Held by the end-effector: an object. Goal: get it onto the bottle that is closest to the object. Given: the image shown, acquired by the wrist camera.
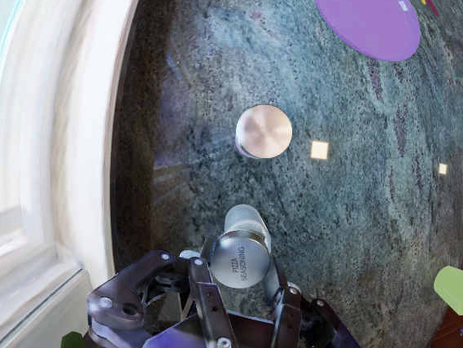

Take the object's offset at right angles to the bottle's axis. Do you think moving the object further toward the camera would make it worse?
Yes
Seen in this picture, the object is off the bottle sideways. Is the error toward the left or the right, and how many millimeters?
Toward the left, 8.1 mm
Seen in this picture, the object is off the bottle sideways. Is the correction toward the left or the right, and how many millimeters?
Toward the right, 8.1 mm
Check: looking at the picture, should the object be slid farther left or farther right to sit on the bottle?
Farther right
